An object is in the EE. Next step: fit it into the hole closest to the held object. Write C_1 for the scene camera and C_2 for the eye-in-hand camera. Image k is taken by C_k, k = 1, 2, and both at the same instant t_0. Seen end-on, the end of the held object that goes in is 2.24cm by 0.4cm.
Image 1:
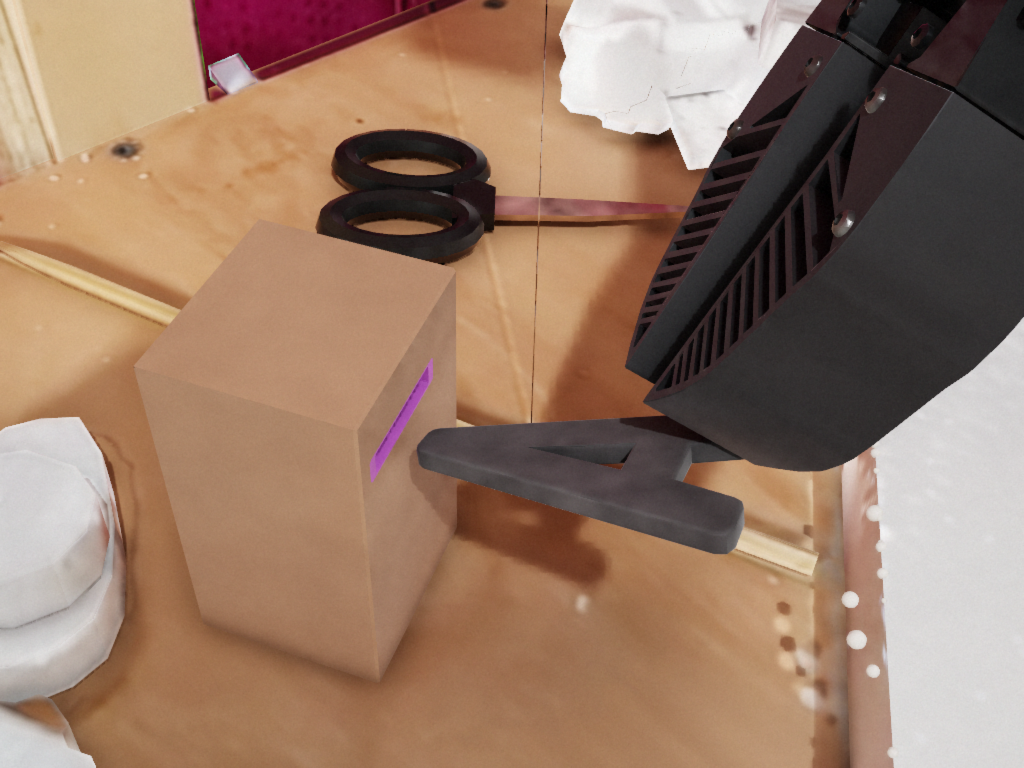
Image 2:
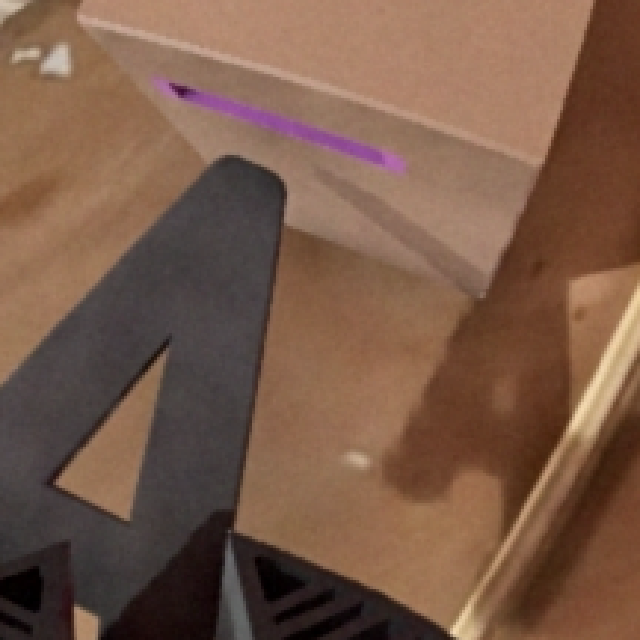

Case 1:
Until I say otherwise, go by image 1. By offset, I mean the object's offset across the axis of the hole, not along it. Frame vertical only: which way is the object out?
Toward the bottom
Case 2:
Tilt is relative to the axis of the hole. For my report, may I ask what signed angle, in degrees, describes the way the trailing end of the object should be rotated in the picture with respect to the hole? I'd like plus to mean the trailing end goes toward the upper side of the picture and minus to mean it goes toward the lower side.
-10°
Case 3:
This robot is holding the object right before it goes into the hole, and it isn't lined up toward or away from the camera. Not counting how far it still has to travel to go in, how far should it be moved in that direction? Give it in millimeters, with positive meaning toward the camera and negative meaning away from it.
+2.6 mm
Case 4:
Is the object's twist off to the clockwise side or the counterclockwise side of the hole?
clockwise
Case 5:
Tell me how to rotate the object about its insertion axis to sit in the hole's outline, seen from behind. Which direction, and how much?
Counterclockwise, 15 degrees
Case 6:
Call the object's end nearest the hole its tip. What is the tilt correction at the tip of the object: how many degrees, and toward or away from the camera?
11° toward the camera
